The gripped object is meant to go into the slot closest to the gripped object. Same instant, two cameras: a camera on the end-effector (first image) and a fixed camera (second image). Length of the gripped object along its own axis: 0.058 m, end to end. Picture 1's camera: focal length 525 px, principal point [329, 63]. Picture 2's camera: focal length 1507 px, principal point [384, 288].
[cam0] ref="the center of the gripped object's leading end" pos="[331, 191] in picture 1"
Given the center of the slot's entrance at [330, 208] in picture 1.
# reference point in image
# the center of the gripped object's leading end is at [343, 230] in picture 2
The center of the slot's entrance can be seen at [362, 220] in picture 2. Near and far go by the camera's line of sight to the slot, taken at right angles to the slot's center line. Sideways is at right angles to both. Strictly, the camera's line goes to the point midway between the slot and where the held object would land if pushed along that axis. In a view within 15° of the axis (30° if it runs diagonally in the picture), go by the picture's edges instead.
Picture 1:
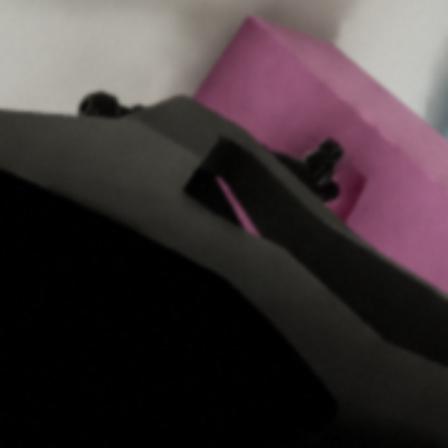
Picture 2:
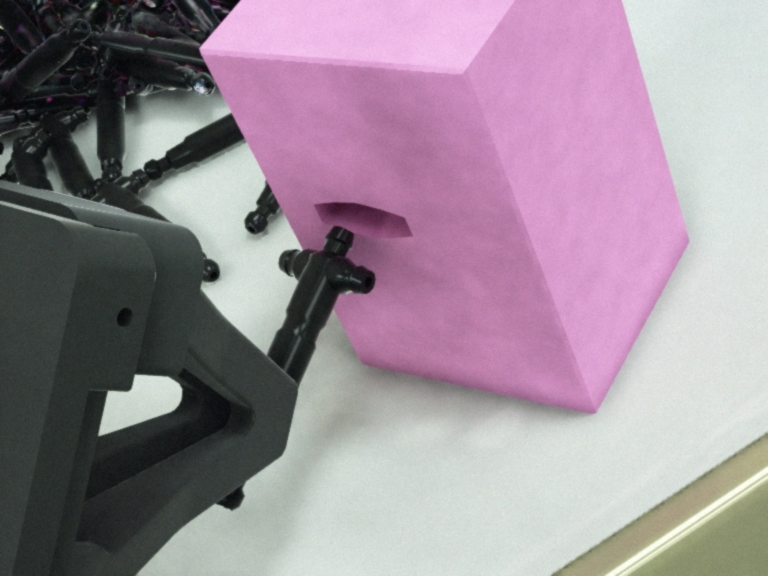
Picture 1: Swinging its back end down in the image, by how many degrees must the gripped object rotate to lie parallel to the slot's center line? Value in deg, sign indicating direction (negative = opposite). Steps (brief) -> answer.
Leading end at [331, 191]
50 mm back along its center line: [133, 123]
If it were straight, that would be at [170, 226]
The difference has a component of 114.4 px up in the image
At about 6.86 px/mm, that's 114.4 / 6.86 = 16.7 mm
Its back end leans asin(16.7 / 50) = 20° that way, so its leading end points down in the image
=> 20
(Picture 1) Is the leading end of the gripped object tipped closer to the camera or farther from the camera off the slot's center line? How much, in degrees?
9 degrees closer
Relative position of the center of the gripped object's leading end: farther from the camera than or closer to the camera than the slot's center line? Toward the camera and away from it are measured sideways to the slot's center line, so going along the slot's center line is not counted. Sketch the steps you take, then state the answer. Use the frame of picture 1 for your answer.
Picture 1: leading end at [331, 191], slot at [330, 208]
Picture 2: leading end at [343, 230], slot at [362, 220]
Let g be the gap along the axis, d the offset away from picture 1's camera, and s the offset downward in picture 1
s ≈ -3.5 mm
In picture 1 it looks -1.2 mm out along the axis: 0.46 g + 0.89 d + 0.03 s = -1.2
In picture 2 it looks 3.8 mm out along the axis: 0.85 g - 0.08 d - 0.53 s = 3.8
Solving: g = 2.1 mm, d = -2.3 mm
=> closer
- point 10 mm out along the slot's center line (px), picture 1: [308, 214]
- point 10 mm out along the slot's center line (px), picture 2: [336, 256]
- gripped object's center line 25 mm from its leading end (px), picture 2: [293, 347]
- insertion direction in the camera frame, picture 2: [0.48, -0.71, 0.51]
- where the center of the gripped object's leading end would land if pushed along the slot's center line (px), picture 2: [349, 223]
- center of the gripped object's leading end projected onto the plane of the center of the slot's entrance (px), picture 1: [335, 190]
